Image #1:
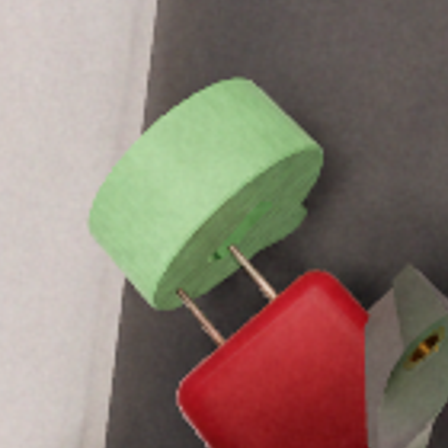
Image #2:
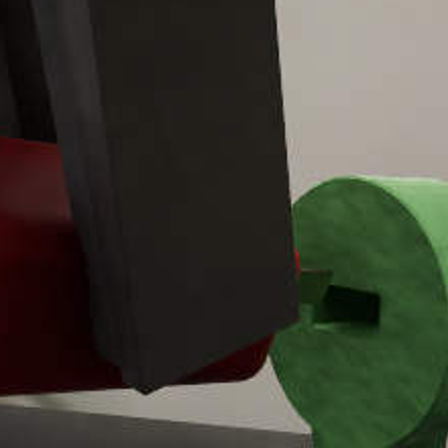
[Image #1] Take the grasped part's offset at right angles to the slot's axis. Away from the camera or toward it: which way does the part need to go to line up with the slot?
away

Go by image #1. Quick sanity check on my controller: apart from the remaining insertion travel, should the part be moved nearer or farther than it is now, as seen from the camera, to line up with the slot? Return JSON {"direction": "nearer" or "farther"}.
{"direction": "farther"}

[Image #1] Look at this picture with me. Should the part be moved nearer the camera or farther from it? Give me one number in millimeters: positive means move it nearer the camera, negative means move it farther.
-3.2 mm

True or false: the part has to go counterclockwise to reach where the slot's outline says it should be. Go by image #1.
True.

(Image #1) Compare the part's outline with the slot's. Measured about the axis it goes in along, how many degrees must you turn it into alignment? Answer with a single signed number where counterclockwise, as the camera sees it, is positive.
+23 degrees

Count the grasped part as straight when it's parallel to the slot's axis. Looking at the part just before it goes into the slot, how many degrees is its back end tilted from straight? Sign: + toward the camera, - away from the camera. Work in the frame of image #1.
+4°

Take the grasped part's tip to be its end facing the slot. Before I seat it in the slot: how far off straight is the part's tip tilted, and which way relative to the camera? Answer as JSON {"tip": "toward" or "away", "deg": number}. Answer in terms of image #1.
{"tip": "away", "deg": 4}

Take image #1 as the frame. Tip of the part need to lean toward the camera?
Yes

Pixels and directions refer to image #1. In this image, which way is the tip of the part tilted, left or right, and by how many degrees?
Right, 2 degrees

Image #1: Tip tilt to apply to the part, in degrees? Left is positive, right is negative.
+2°

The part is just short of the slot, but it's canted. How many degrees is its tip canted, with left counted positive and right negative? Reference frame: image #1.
-2°

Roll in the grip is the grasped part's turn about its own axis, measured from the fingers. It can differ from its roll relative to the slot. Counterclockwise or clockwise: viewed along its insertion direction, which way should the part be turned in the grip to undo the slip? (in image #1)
It should be turned counterclockwise in the grip.

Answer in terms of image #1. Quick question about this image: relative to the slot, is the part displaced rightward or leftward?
It's displaced leftward.

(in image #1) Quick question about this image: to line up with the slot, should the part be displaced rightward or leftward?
It should be displaced rightward.

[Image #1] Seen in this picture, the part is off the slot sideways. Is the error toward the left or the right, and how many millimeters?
Toward the left, 9.9 mm
